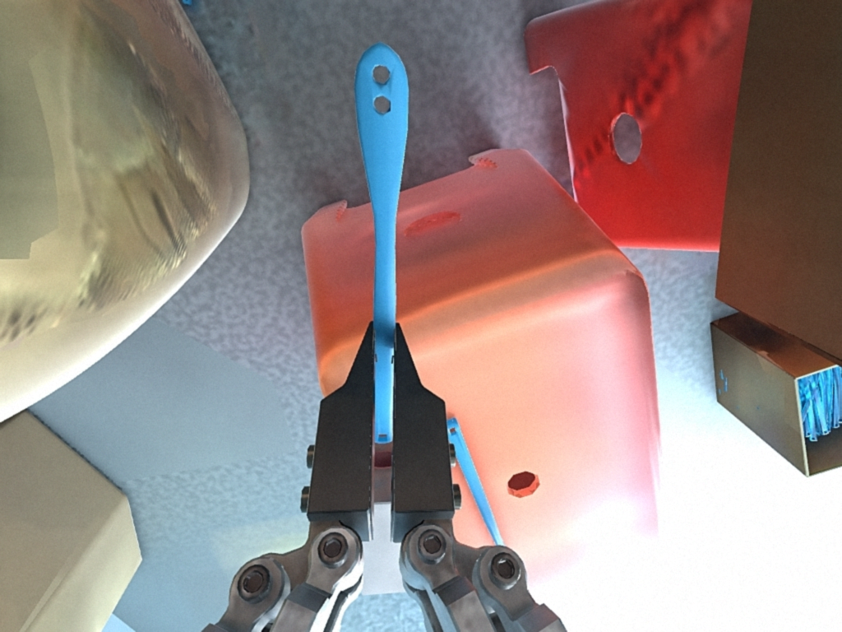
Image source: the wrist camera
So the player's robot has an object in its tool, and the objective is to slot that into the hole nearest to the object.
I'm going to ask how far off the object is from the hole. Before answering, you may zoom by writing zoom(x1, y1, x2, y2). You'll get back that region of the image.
zoom(310, 320, 460, 470)
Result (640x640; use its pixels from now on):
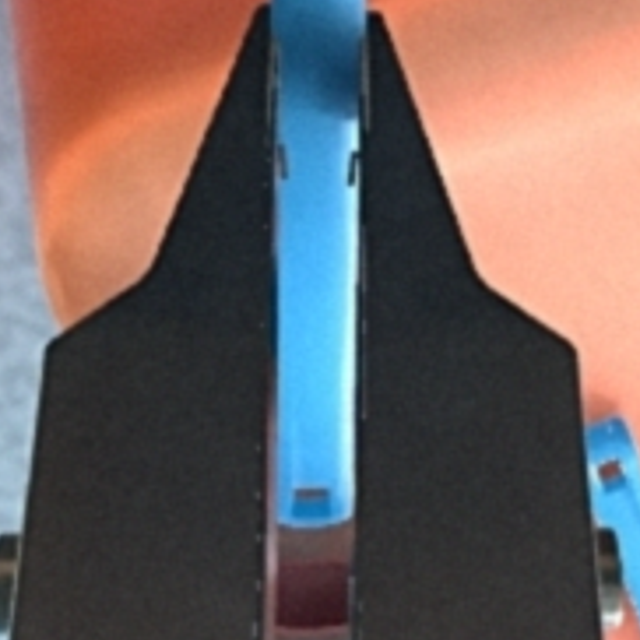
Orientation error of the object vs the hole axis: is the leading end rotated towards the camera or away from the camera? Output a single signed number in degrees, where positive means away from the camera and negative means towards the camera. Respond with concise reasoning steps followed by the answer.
If it were straight, the object would be seen about 51° from end-on
It's seen about 31° from end-on
Its rear end leans 51 - 31 = 20° towards the camera, so its leading end points away from the camera
=> 20
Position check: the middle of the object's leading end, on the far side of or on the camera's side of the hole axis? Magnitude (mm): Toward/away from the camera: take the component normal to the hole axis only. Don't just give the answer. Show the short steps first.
Leading end at [310, 504], hole at [310, 595]
Gap along the axis ≈ 9.8 mm
Pushed straight in, it lands at [310, 582]
Its miss has a component of 13.1 px away from the camera
Scale that way ≈ 6.98 px/mm
Offset = 13.1 / 6.98 = 1.9 mm
=> 1.9 mm to the far side
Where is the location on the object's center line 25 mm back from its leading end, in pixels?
[311, 353]
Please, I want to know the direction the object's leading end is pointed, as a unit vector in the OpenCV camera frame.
[-0.07, 0.74, 0.67]
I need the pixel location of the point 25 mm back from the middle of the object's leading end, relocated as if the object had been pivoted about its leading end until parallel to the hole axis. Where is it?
[311, 288]
